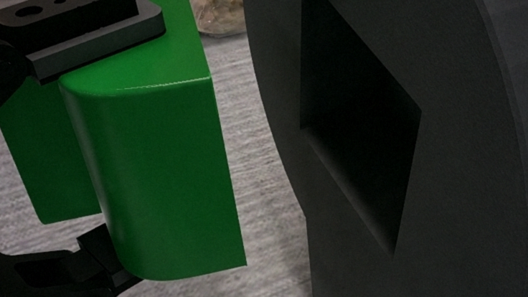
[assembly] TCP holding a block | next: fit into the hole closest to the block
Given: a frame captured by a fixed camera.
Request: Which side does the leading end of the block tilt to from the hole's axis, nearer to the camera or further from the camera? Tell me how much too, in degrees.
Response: 11° nearer

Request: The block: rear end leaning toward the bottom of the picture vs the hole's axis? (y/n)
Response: No

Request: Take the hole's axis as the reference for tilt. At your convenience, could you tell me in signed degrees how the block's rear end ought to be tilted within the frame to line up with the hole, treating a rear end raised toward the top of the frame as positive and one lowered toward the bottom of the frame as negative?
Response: -7°

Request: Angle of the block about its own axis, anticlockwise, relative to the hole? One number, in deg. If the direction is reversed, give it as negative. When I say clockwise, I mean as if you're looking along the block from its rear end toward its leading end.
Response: +13

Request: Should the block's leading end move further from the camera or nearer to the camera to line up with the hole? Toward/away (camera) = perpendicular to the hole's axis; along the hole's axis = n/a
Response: Nearer

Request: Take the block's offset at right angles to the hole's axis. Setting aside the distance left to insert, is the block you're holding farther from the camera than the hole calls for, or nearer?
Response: Farther

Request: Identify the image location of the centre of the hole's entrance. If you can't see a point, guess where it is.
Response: (348, 122)

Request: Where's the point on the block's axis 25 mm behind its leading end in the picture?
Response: (130, 137)

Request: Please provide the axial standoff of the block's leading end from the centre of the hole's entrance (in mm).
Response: 34.7

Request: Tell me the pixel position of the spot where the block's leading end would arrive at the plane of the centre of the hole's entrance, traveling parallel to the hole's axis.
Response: (317, 89)
